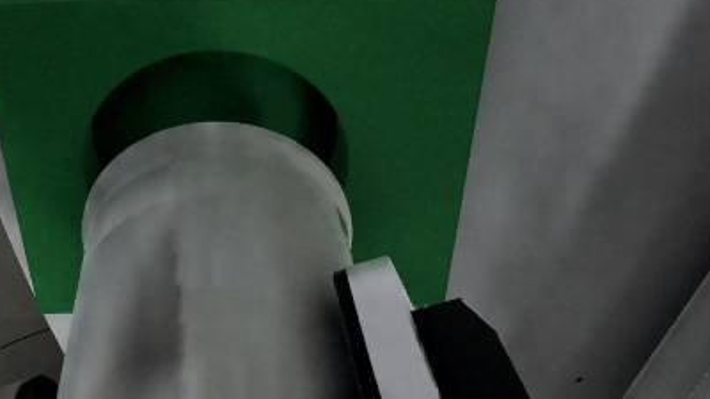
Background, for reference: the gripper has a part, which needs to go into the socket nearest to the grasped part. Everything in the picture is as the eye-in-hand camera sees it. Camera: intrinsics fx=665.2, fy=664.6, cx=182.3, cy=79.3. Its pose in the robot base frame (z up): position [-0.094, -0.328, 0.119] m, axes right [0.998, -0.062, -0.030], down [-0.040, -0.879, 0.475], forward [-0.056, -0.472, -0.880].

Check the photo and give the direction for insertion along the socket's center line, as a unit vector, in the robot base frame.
[0.00, 0.00, -1.00]
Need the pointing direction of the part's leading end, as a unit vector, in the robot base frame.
[0.00, 0.01, -1.00]
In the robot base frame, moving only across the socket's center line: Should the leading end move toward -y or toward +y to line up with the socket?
+y
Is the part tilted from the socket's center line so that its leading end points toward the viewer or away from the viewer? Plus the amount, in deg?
toward, 1°
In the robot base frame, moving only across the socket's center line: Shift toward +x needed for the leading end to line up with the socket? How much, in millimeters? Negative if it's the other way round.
+0.1
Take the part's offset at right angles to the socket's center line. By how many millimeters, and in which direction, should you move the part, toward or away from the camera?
6.2 mm toward the camera
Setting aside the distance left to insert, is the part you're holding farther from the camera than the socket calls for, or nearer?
Farther
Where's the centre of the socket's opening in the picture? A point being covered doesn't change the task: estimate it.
(214, 169)
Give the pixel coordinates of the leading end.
(215, 229)
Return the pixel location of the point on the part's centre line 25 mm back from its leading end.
(218, 356)
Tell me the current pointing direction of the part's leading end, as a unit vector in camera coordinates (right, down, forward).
[0.03, -0.48, 0.87]
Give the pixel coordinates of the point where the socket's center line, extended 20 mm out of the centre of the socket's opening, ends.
(216, 250)
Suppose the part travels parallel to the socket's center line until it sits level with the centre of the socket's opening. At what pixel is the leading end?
(215, 197)
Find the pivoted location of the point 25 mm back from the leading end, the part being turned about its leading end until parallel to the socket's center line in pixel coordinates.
(218, 354)
